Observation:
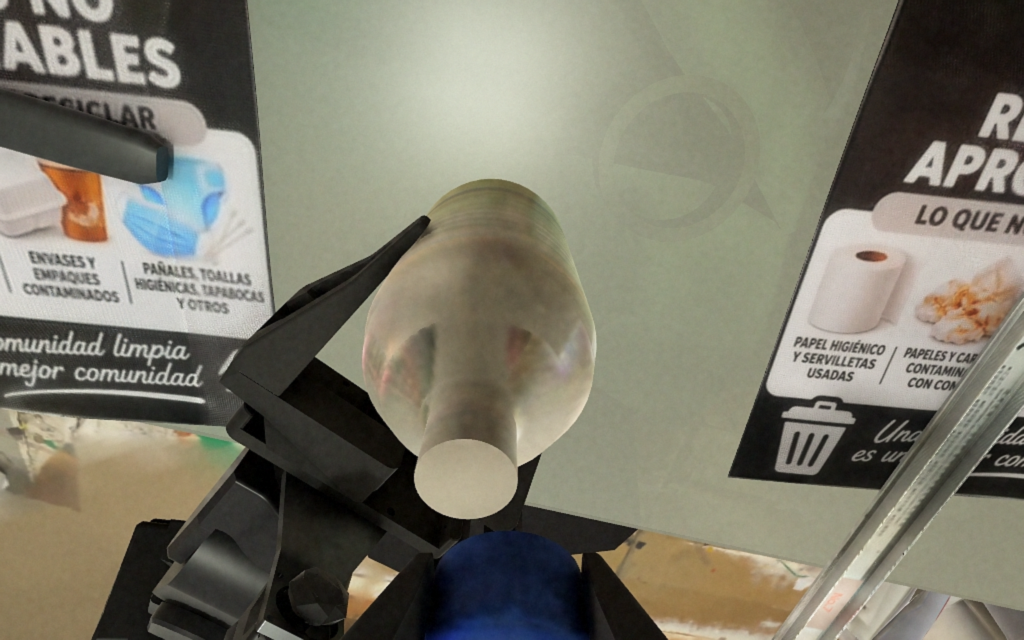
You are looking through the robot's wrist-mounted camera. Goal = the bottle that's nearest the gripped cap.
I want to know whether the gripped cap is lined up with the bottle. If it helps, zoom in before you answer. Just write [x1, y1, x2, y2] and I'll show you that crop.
[380, 350, 670, 640]
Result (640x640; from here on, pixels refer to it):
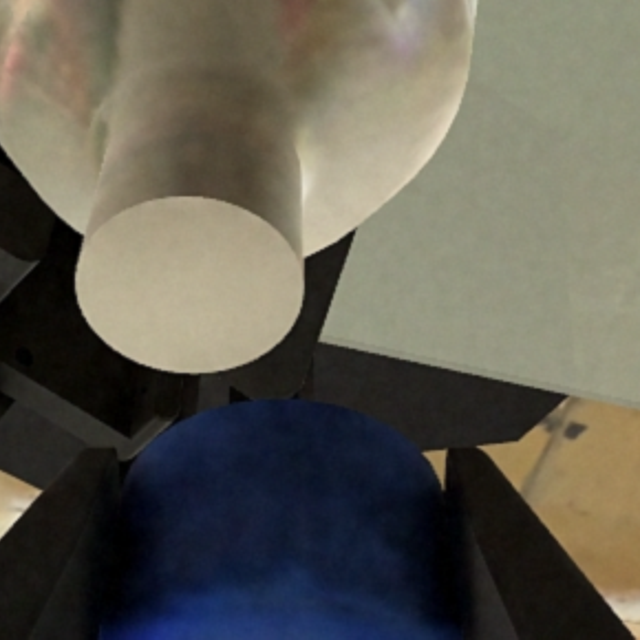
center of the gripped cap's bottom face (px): (282, 512)
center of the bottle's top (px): (189, 288)
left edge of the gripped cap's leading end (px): (119, 504)
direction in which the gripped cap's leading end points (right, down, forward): [0.00, -0.45, 0.89]
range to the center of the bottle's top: 12.6 cm
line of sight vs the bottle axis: 43 degrees
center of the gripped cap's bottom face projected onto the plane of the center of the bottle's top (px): (284, 309)
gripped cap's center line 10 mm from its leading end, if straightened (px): (281, 624)

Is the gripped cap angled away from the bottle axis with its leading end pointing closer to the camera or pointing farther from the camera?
closer

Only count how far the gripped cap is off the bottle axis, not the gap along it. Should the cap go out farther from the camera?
No

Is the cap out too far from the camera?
Yes

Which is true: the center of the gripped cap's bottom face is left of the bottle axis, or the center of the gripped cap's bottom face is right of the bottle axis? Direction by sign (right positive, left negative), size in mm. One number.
10.2

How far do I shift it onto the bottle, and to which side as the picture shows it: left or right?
10.2 mm to the left
